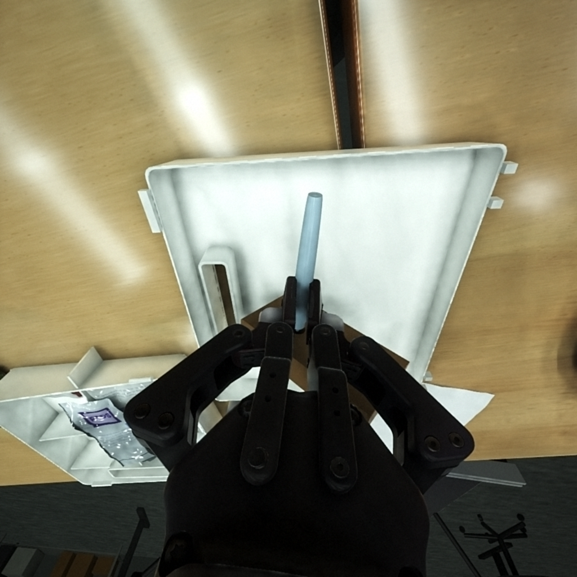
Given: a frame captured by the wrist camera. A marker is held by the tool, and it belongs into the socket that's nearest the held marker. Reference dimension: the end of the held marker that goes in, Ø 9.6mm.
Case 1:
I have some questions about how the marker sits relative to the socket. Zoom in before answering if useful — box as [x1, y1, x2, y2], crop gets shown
[250, 250, 350, 350]
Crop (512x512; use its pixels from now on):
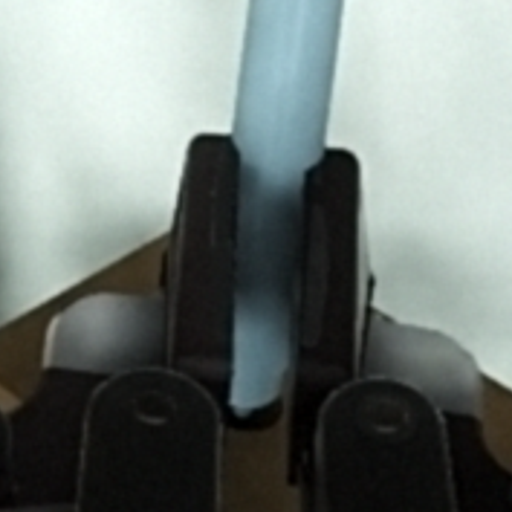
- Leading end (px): [241, 412]
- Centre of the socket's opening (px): [245, 404]
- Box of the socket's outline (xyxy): [206, 377, 284, 431]
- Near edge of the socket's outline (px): [241, 431]
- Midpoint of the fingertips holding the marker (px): [268, 205]
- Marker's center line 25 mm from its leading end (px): [259, 283]
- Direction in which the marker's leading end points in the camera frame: [-0.07, 0.76, 0.65]
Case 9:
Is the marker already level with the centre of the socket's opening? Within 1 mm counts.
Yes
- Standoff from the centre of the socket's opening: 0.3 mm
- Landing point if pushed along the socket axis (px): [241, 414]
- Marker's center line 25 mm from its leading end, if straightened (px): [263, 270]
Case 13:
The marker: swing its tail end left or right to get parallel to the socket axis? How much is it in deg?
0°
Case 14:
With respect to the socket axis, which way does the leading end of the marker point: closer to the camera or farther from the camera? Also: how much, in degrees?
6° farther
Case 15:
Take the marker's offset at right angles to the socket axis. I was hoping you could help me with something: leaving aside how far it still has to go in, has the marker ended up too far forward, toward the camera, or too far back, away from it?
forward
